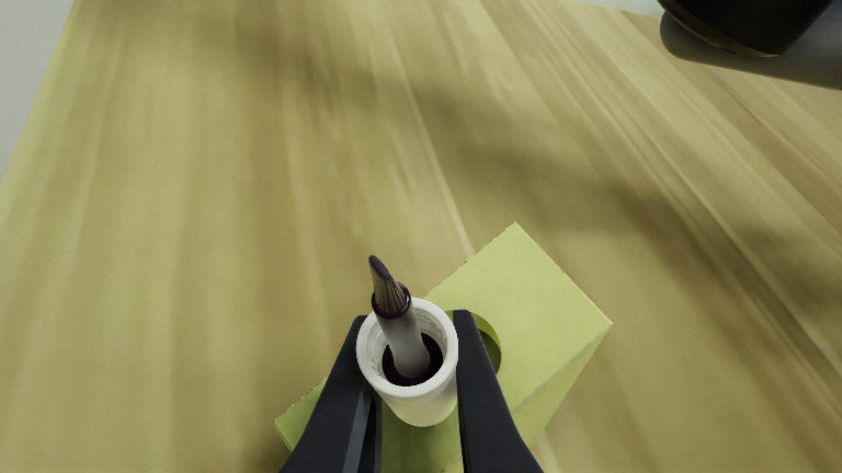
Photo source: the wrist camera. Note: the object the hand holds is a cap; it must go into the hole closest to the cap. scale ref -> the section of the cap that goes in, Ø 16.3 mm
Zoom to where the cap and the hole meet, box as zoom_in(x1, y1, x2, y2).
zoom_in(290, 183, 580, 473)
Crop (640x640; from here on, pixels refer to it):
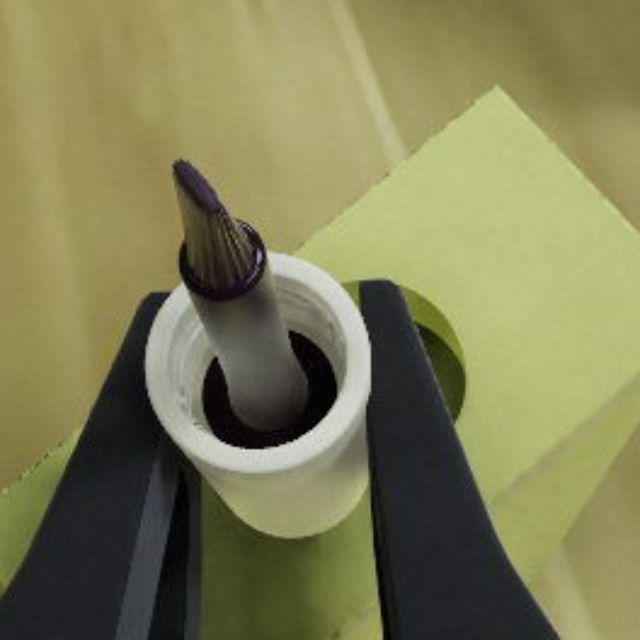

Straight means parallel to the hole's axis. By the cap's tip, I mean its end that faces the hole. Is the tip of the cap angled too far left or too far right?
Too far left

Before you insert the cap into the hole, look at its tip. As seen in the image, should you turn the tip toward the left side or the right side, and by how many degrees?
The right side, 4 degrees

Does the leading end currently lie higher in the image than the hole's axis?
no

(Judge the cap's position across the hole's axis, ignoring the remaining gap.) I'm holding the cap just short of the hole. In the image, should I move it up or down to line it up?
up

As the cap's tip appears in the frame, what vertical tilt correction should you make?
Tip tilted up
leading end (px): (292, 457)
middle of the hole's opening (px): (366, 376)
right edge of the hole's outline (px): (466, 374)
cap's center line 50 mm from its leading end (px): (244, 326)

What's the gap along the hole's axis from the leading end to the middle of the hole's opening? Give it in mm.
Hard to tell from nearly end-on: roughly 0 to 10 mm. A look from the side would settle it.
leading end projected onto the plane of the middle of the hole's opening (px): (296, 460)
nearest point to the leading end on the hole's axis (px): (364, 372)
